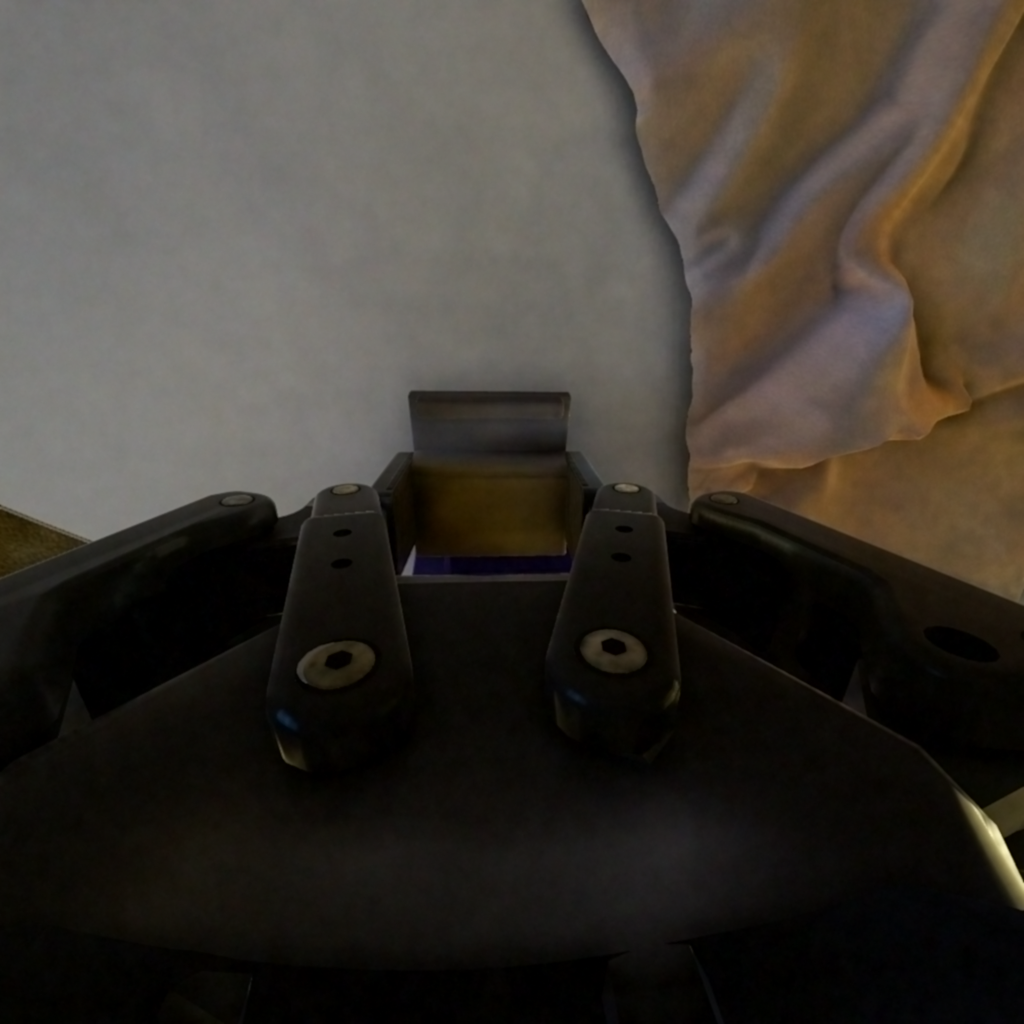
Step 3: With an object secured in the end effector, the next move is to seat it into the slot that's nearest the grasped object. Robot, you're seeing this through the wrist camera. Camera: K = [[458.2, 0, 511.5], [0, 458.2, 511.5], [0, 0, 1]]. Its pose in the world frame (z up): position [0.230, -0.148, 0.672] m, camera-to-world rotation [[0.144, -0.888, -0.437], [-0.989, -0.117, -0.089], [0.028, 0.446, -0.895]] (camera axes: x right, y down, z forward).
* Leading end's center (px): (490, 536)
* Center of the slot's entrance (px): (514, 548)
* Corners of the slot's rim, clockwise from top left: (446, 527), (577, 525), (588, 570), (442, 574)
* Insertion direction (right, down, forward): [-0.02, 0.76, 0.65]
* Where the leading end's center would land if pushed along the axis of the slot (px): (491, 552)
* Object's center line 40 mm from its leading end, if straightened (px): (489, 420)
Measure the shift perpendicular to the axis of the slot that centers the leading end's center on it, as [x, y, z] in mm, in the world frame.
[1.4, -7.3, -1.9]
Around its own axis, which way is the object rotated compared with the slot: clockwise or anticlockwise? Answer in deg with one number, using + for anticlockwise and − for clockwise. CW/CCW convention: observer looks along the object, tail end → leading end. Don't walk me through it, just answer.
0
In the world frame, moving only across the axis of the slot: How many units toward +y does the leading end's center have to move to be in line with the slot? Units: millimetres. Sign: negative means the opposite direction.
-7.3
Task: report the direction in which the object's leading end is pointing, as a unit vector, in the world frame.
[-0.98, -0.12, -0.16]
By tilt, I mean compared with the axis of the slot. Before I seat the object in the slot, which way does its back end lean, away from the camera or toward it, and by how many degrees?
Away from the camera, by 5 degrees.
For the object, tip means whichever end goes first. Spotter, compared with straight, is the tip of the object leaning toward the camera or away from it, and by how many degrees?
Toward the camera, 5°
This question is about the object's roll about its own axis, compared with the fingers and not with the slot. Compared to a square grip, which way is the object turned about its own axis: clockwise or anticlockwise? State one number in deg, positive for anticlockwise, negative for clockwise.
1
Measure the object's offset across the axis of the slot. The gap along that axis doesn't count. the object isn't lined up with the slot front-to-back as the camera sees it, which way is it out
forward, toward the camera
